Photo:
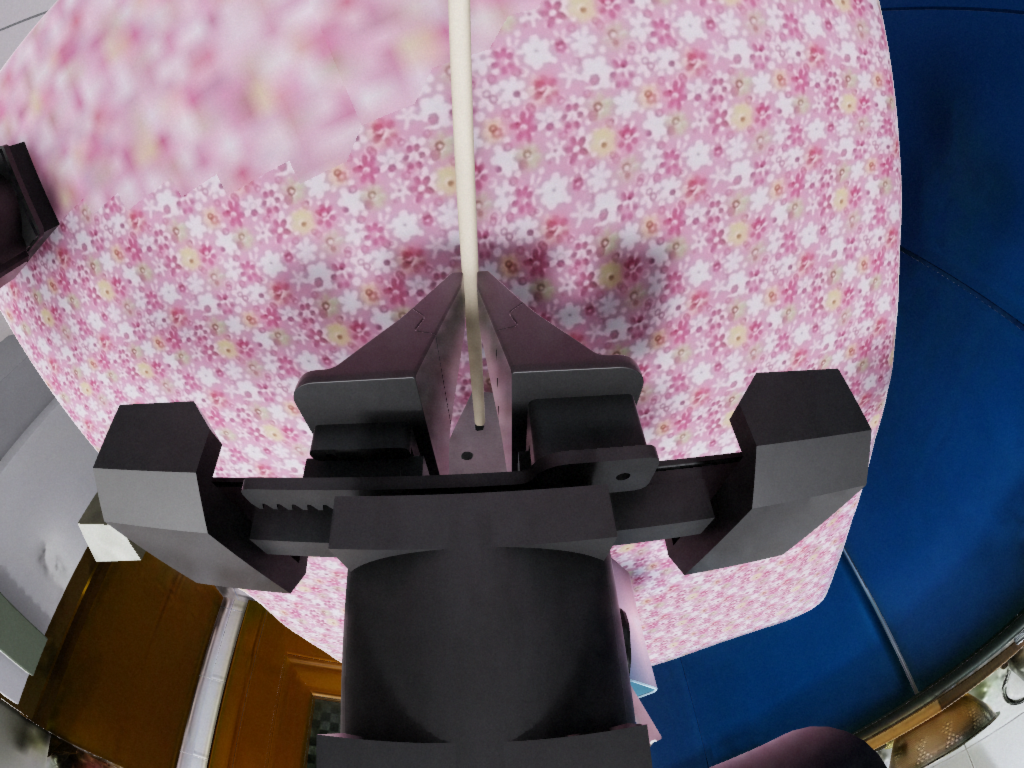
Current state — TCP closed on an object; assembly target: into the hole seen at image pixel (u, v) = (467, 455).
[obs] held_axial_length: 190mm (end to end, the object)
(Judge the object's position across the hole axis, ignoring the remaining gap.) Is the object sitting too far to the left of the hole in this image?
No
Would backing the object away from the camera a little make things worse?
No
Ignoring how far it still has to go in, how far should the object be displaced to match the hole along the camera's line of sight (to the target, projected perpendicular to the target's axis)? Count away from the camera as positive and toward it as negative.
+2 mm
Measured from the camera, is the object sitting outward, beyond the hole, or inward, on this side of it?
Inward
